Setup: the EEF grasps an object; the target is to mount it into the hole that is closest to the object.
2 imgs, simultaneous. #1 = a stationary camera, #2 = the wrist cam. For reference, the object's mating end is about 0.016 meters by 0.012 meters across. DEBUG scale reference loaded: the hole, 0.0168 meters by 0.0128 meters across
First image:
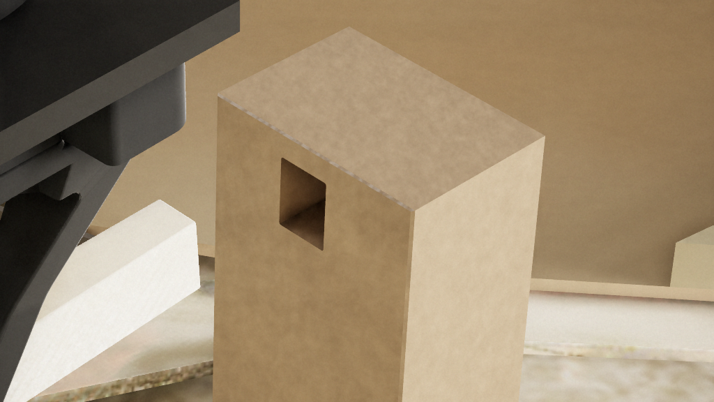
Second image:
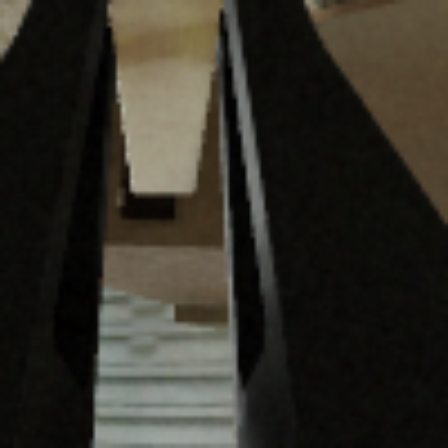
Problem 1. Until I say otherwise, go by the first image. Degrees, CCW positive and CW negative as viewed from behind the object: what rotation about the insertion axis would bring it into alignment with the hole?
-3°
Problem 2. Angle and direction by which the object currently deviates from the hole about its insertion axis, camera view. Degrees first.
3° counterclockwise
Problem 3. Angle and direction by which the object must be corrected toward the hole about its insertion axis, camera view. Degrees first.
3° clockwise
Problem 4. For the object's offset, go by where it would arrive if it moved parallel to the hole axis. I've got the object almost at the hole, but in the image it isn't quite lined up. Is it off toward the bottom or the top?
top
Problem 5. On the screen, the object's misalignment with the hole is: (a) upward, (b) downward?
(a) upward
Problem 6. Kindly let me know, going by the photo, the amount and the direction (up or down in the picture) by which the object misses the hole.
Up, 4.9 mm
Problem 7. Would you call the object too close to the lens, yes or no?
Yes
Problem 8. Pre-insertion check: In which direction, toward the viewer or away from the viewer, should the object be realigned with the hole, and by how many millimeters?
Away from the viewer, 2.2 mm
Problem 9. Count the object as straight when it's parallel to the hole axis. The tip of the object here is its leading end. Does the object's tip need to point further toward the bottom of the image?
Yes
